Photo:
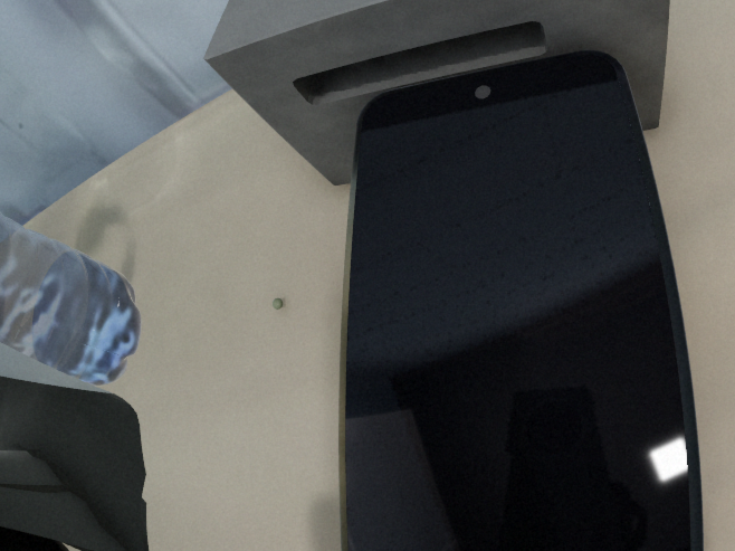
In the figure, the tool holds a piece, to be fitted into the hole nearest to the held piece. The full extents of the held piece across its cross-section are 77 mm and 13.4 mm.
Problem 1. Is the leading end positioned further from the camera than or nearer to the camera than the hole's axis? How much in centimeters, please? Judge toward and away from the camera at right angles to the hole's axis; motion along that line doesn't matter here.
0.2 cm further
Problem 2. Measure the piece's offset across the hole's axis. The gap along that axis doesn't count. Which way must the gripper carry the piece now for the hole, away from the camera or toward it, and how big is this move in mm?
Toward the camera, 2 mm.
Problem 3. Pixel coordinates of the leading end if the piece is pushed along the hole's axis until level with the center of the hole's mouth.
(485, 69)
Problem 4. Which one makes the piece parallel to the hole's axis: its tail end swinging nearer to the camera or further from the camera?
Nearer
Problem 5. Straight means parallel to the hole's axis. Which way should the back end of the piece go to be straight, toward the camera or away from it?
Toward the camera, by 2.0°.
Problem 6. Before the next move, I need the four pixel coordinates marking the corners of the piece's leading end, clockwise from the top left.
(371, 91), (600, 43), (602, 71), (388, 113)
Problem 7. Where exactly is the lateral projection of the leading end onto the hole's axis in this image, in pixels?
(412, 76)
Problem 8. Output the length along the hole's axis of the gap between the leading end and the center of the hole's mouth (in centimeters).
0.4
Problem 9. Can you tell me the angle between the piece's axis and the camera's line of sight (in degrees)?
51.7
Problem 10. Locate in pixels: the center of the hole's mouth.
(412, 66)
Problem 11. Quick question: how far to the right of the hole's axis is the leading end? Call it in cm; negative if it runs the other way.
+2.1
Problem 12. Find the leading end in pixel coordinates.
(486, 80)
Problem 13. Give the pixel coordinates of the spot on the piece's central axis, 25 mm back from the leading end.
(492, 156)
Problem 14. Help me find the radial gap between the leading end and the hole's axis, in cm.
2.1
